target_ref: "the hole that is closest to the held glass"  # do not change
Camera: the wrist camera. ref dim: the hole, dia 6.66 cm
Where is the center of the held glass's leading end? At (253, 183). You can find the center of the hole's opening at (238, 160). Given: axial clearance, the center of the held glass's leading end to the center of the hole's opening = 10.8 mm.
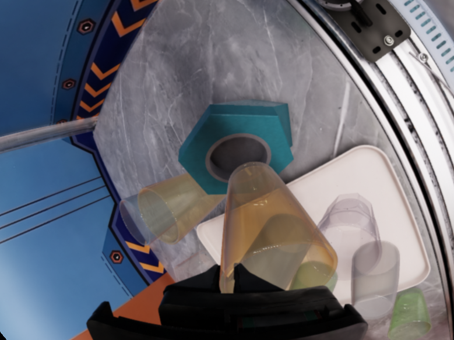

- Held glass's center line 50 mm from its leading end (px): (260, 208)
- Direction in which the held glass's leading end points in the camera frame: [-0.11, -0.30, 0.95]
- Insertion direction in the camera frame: [-0.17, -0.58, 0.80]
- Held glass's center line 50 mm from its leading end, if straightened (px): (262, 217)
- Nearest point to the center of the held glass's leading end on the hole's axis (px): (240, 167)
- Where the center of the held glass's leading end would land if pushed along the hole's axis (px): (251, 177)

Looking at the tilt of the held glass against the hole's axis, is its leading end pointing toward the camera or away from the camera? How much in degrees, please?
Away, 18 degrees

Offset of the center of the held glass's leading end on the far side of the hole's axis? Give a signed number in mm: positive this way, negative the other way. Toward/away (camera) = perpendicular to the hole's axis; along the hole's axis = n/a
+31.9

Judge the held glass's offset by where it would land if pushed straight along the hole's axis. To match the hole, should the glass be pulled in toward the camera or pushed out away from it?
Pulled in

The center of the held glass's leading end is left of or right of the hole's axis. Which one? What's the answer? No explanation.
Right
